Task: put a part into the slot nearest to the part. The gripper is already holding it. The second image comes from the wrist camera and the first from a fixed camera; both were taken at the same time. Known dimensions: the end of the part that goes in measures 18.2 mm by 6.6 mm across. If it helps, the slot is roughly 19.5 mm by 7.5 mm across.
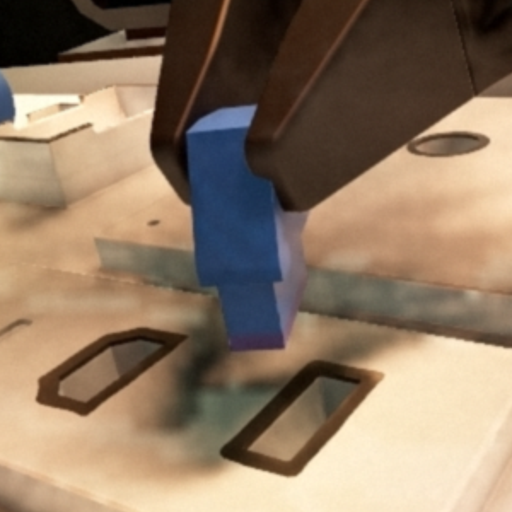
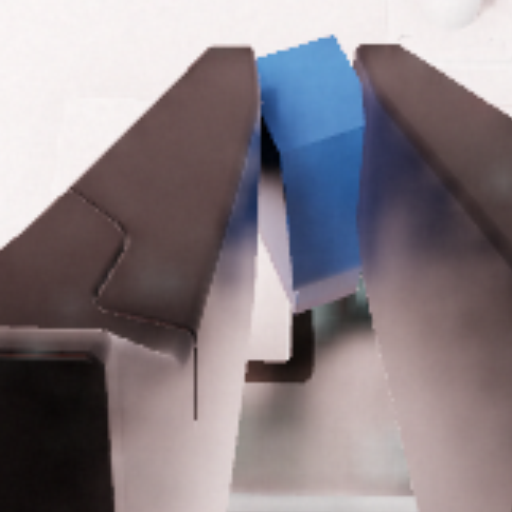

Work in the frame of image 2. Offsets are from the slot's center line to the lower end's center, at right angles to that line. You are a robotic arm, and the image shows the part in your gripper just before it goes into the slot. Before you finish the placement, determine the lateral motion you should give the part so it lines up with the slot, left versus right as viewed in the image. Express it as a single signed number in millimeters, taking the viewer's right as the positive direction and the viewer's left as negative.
-2.9 mm
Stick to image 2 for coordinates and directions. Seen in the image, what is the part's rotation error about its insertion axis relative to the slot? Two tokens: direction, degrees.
anticlockwise 23
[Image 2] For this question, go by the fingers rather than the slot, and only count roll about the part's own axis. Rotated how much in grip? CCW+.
+20°
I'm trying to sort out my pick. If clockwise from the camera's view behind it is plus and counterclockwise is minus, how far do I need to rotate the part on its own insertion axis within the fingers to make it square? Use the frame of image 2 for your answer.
20°
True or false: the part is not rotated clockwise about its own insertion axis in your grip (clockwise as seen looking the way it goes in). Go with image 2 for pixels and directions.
True
